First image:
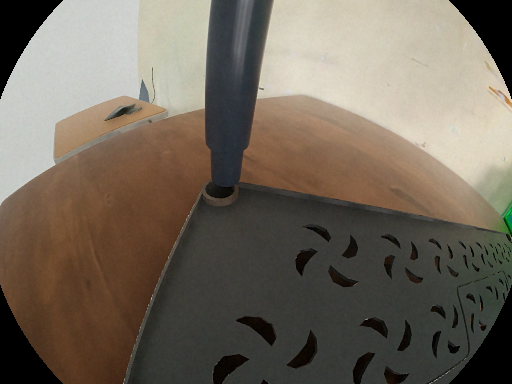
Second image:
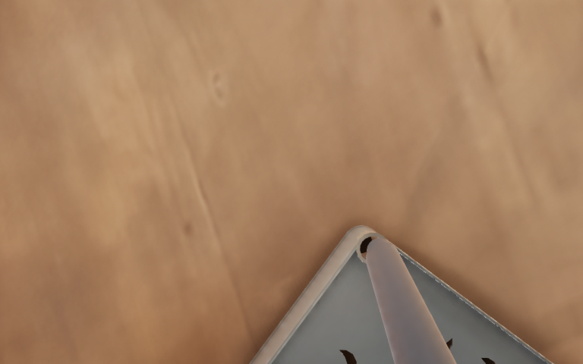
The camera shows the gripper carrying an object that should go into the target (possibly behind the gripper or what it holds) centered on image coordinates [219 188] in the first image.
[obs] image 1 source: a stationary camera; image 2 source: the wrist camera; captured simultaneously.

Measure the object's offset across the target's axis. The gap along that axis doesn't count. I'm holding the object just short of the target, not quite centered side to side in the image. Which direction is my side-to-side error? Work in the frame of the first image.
Rightward.

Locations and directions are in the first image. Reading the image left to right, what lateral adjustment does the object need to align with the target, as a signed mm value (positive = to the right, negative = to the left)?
-2.5 mm

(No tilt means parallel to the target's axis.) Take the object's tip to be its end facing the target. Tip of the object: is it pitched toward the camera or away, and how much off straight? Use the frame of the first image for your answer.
Away, 8°
